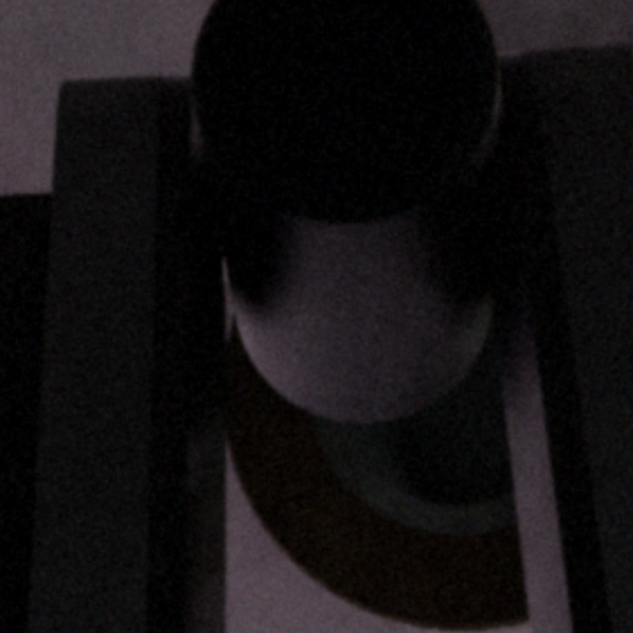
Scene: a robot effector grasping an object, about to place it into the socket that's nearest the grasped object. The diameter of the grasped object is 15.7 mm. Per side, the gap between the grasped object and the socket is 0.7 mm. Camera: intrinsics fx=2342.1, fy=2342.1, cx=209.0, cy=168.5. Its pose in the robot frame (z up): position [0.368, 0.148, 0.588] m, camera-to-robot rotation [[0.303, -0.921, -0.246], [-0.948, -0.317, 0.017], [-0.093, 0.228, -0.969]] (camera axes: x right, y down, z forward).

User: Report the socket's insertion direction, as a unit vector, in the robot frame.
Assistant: [-0.38, -0.29, -0.88]
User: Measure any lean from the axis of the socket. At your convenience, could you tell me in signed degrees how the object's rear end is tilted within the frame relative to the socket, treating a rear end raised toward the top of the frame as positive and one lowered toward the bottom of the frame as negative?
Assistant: +2°
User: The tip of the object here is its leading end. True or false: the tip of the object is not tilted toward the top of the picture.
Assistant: True
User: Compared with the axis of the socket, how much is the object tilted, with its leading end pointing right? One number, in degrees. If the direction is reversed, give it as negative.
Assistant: -9
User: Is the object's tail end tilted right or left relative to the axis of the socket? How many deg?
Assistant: Right, 9 degrees
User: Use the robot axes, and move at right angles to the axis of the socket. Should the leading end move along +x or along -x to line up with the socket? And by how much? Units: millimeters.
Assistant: -x, 0.4 mm
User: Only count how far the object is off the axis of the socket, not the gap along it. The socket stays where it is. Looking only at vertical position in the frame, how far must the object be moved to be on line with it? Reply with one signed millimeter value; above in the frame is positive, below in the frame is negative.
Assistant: -1.8 mm
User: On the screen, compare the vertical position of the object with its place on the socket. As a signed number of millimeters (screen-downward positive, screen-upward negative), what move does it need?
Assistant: +1.8 mm
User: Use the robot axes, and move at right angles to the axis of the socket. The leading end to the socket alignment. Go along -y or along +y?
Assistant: -y
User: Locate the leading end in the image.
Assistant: (362, 297)
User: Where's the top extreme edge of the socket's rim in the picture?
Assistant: (453, 259)
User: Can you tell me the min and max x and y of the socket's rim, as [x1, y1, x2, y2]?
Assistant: [335, 260, 581, 504]
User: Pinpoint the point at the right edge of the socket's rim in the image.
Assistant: (582, 375)
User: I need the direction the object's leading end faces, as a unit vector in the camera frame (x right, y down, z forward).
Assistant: [0.08, 0.28, 0.96]
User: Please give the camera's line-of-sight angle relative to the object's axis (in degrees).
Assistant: 13 degrees
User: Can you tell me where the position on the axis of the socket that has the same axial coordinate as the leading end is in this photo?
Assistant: (405, 324)
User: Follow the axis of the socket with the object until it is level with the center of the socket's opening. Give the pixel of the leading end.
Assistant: (419, 356)
